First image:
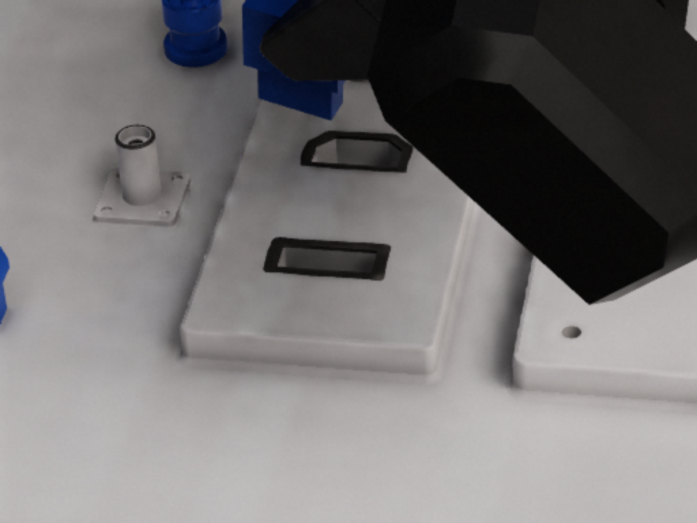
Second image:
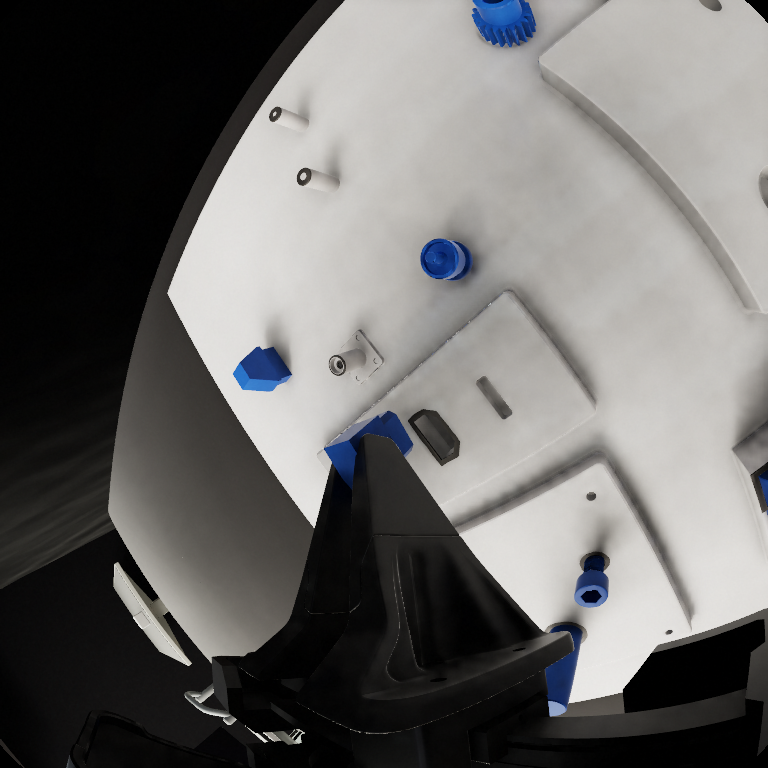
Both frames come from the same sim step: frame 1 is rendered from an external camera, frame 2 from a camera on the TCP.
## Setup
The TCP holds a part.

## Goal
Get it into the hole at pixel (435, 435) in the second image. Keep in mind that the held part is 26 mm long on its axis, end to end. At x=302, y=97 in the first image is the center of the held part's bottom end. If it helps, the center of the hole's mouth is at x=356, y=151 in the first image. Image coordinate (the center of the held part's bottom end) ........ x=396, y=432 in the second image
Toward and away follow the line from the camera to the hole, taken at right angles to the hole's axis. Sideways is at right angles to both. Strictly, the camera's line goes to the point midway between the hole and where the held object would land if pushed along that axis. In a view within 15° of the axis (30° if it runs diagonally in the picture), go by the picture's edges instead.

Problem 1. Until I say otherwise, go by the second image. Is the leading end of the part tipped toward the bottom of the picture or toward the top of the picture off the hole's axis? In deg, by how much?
Up, 4°

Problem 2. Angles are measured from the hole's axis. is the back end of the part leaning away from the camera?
yes

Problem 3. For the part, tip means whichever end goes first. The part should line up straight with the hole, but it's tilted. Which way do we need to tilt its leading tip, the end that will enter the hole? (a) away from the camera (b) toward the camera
a

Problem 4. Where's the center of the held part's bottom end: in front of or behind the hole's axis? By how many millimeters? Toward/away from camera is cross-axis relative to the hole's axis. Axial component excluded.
Behind, 1.9 mm

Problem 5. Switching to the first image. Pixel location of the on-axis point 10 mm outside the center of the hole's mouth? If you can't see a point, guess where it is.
x=354, y=112

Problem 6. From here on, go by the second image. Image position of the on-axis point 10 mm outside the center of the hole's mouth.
x=424, y=446

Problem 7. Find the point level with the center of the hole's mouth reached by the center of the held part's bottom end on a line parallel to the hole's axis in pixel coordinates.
x=414, y=418

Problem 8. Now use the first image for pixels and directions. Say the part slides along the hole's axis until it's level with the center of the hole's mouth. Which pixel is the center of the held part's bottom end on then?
x=306, y=156
